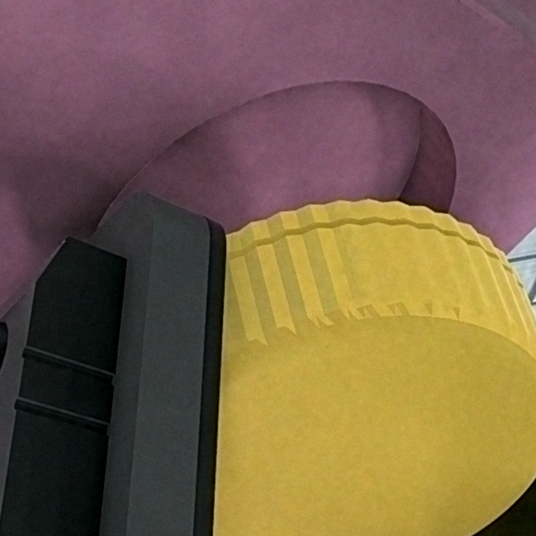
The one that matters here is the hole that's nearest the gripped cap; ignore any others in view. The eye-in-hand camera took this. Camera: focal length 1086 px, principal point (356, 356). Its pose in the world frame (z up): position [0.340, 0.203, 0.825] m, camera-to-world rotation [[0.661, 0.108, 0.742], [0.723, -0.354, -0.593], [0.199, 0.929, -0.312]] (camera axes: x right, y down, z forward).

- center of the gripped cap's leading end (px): (330, 361)
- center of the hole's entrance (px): (278, 246)
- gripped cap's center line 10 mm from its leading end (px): (352, 438)
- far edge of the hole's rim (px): (330, 338)
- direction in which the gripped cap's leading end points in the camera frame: [-0.21, -0.71, 0.67]
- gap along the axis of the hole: 15.5 mm
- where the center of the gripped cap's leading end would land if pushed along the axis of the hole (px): (268, 249)
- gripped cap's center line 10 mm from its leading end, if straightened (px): (376, 441)
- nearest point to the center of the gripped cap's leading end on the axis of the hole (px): (342, 357)
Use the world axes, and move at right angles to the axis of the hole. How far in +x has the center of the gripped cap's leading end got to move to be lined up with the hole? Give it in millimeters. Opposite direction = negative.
1.0
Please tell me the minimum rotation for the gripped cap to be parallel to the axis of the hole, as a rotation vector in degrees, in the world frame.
[-2, 16, -6]
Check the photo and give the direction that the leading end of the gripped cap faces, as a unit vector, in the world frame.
[0.28, -0.30, -0.91]
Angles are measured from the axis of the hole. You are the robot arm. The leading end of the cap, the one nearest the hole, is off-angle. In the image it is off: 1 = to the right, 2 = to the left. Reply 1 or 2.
1
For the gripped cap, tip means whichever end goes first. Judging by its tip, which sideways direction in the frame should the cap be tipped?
Left
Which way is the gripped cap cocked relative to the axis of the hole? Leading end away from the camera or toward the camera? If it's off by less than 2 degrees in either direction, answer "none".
away
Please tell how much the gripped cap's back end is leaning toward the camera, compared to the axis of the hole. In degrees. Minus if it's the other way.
13
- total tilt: 17 degrees
